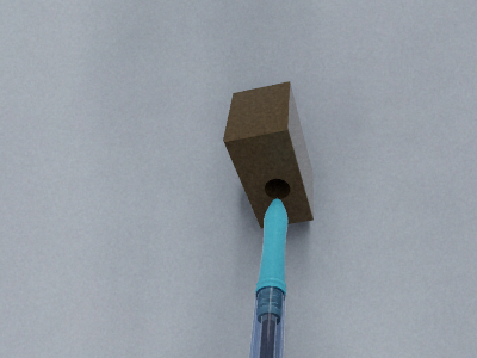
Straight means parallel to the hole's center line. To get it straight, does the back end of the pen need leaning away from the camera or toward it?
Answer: Away from the camera
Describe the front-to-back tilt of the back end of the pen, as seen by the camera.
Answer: Leaning toward the camera
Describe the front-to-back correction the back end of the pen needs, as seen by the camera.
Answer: Leaning away from the camera
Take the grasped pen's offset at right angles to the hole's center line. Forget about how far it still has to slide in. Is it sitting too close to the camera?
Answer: Yes
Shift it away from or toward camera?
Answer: Away
